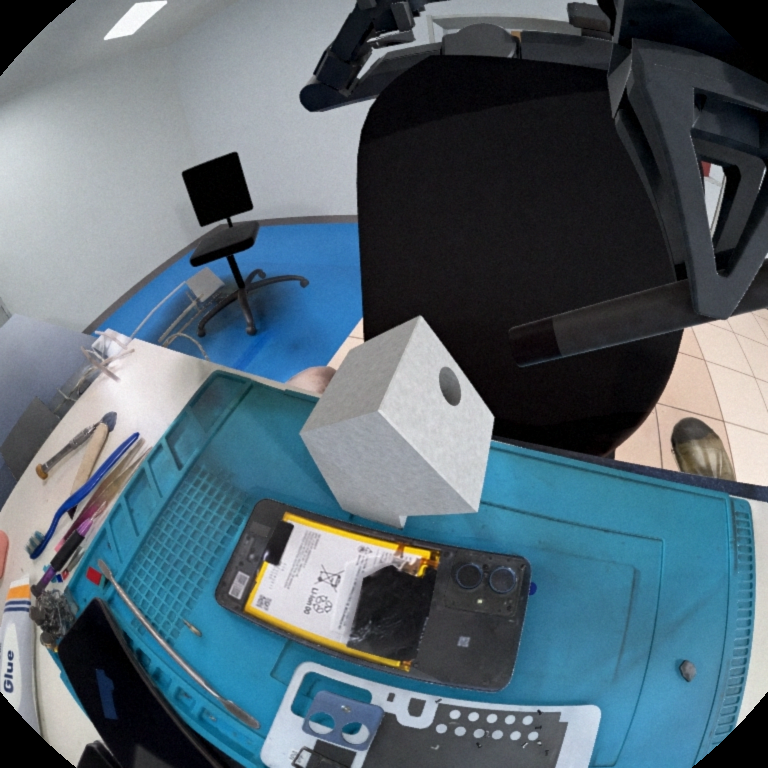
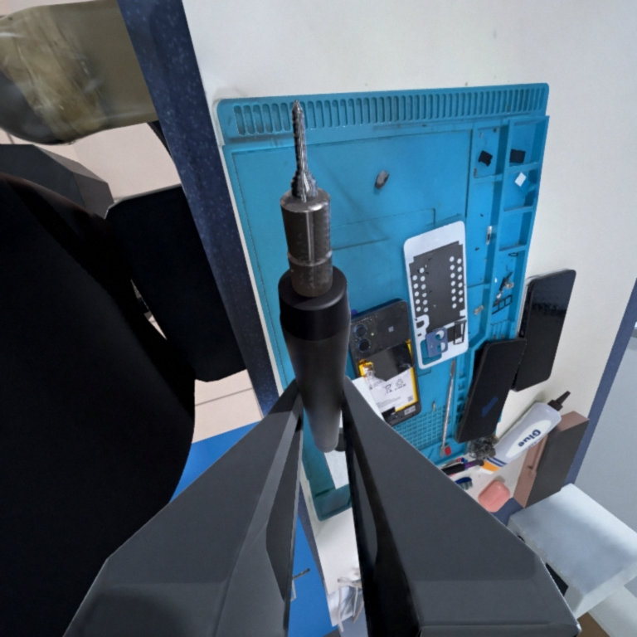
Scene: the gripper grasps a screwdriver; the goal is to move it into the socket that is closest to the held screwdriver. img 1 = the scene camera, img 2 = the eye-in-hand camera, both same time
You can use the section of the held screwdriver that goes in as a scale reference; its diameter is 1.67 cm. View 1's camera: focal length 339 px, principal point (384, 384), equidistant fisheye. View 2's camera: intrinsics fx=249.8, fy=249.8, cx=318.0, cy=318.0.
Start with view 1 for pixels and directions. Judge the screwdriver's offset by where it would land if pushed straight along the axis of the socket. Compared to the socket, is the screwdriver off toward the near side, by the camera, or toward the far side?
Toward the far side, 9.1 mm.
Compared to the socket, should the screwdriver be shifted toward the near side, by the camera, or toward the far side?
Toward the near side, 9.1 mm.
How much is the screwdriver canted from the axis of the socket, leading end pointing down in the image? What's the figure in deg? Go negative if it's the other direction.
-4
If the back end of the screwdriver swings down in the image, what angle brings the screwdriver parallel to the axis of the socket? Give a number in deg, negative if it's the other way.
-4
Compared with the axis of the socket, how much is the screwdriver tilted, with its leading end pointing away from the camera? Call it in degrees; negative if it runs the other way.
-1
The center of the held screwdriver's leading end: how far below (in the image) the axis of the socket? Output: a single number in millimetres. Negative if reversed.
-6.8
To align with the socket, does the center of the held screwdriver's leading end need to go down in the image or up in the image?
down
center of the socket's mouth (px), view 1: (450, 386)
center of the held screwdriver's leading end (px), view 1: (514, 347)
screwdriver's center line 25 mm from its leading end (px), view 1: (572, 333)
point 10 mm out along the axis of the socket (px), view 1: (470, 379)
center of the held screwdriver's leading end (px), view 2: (326, 439)
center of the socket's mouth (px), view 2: (340, 439)
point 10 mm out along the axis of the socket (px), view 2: (340, 437)
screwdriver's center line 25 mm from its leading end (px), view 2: (325, 429)
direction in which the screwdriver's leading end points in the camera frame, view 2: [0.04, 0.61, 0.79]
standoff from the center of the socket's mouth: 29.9 mm
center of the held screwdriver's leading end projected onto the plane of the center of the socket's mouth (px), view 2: (326, 445)
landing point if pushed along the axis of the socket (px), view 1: (454, 368)
